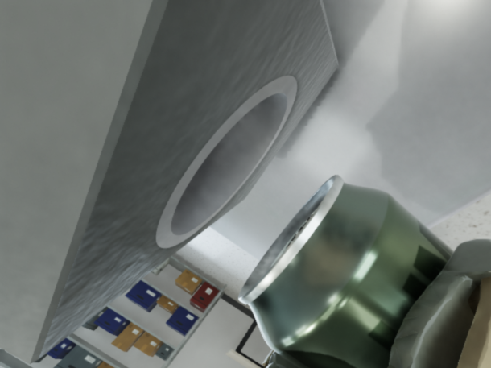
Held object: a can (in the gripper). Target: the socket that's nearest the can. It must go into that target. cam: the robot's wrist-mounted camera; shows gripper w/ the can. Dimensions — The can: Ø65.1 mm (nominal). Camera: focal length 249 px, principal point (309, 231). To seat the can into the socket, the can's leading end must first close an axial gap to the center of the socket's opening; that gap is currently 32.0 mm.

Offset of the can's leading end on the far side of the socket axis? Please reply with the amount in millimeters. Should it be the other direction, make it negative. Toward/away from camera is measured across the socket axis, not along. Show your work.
Leading end at (286, 233), socket at (234, 168)
Gap along the axis ≈ 32.0 mm
Pushed straight in, it lands at (210, 173)
Its miss has a component of 15.8 px toward the camera
Scale that way ≈ 0.69 px/mm
Offset = 15.8 / 0.69 = 22.9 mm
Answer: -22.9
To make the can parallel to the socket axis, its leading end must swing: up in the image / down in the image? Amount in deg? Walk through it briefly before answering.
Leading end at (286, 233)
50 mm back along its center line: (390, 315)
If it were straight, that would be at (389, 314)
The difference has a component of 0.0 px down in the image
At about 2.64 px/mm, that's 0.0 / 2.64 = 0.0 mm
Its back end leans asin(0.0 / 50) = 0° that way
Answer: 0°
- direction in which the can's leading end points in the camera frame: [-0.77, -0.62, -0.15]
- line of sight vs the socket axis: 78°
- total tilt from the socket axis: 0°
